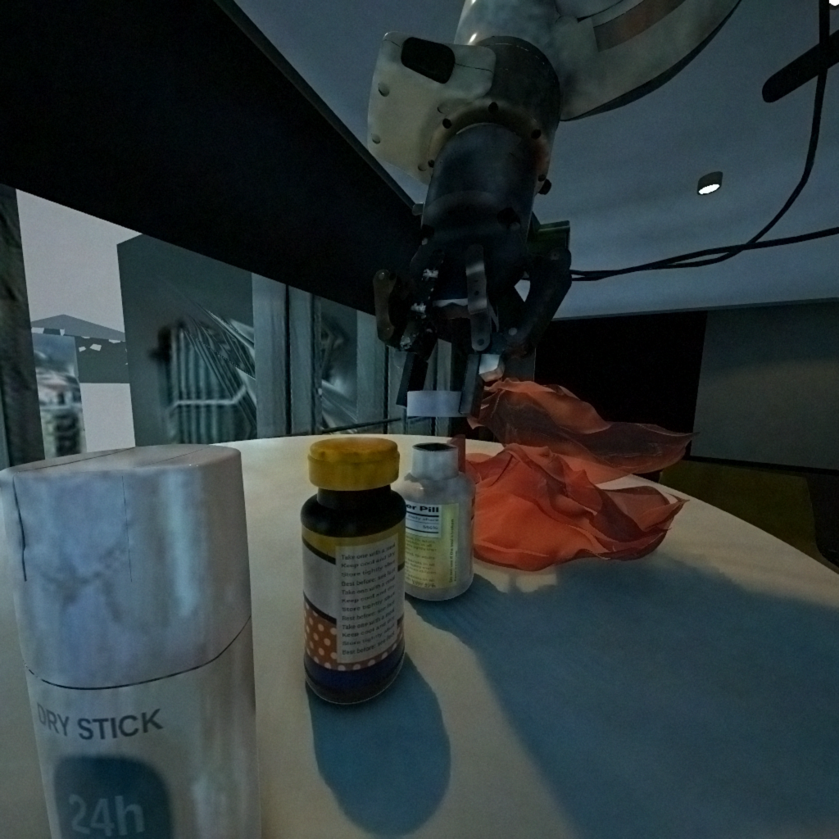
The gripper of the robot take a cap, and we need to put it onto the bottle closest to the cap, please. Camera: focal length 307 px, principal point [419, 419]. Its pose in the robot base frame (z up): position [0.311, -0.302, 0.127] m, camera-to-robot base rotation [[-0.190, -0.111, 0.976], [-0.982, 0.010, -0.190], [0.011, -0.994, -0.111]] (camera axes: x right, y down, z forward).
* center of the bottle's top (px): [435, 446]
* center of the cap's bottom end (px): [437, 415]
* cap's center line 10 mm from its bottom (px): [437, 400]
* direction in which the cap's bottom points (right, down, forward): [-0.01, 1.00, 0.04]
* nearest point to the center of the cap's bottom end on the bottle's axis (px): [435, 415]
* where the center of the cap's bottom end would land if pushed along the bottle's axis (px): [436, 447]
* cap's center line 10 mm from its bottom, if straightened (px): [437, 400]

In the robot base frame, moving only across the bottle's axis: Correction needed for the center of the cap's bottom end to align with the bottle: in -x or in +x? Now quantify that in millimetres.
2.3 mm +x

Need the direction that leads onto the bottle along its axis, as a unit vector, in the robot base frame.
[0.00, 0.00, -1.00]

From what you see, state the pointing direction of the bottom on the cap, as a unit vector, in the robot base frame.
[-0.07, 0.02, -1.00]

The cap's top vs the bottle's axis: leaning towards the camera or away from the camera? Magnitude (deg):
4.3° away

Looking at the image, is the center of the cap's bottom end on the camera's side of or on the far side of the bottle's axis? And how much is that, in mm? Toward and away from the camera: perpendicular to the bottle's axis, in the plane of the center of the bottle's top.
Can't tell exactly from this view: somewhere between 5.0 mm to the camera's side and 9.0 mm to the far side. A closer look or another angle would help.

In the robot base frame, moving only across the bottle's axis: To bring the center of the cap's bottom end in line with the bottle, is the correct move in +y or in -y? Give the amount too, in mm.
0.5 mm +y
